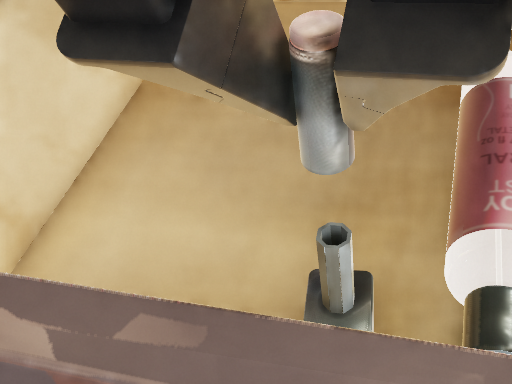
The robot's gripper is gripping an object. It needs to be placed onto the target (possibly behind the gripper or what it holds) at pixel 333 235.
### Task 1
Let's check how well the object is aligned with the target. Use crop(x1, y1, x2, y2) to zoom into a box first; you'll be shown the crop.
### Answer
crop(200, 20, 480, 300)
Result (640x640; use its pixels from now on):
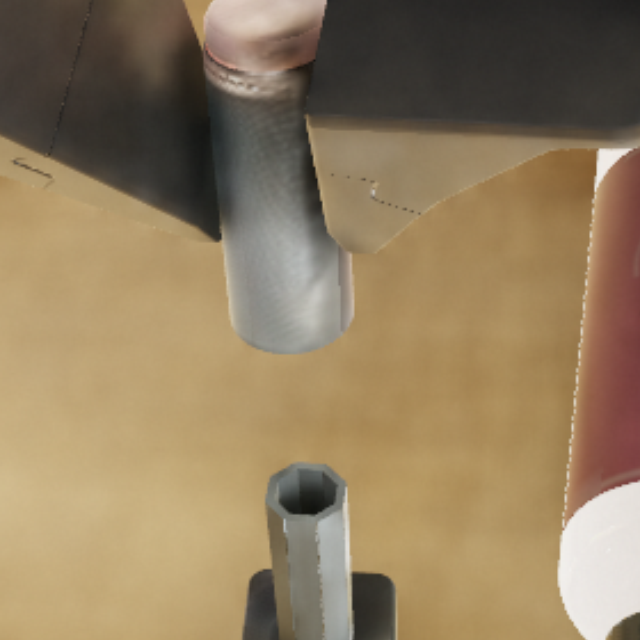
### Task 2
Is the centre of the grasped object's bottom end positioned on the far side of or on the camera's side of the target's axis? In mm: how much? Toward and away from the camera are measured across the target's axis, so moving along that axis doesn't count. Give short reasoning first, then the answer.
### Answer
Leading end at (291, 312), target at (305, 491)
Gap along the axis ≈ 34.2 mm
Pushed straight on, it lands at (303, 476)
Its miss has a component of 15.5 px away from the camera
Scale that way ≈ 4.82 px/mm
Offset = 15.5 / 4.82 = 3.2 mm
Answer: 3.2 mm to the far side
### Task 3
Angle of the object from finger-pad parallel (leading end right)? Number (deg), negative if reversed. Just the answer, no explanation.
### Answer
0
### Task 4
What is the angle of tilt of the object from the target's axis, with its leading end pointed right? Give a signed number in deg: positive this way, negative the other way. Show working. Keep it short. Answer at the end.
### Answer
Leading end at (291, 312)
30 mm back along its center line: (278, 131)
If it were straight, that would be at (278, 131)
The difference has a component of 0.2 px left
At about 8.12 px/mm, that's 0.2 / 8.12 = 0.0 mm
Its upper end leans asin(0.0 / 30) = 0° that way
Answer: 0
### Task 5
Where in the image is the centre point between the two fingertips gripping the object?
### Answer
(278, 221)
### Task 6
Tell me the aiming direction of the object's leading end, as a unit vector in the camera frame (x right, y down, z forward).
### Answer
[0.14, 0.71, 0.69]
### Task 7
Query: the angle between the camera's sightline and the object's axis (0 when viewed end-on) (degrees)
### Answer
49
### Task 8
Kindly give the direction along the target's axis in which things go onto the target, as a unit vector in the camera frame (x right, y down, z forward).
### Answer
[0.14, 0.71, 0.69]
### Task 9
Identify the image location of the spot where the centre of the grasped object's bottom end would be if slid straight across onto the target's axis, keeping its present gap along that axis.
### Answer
(293, 327)
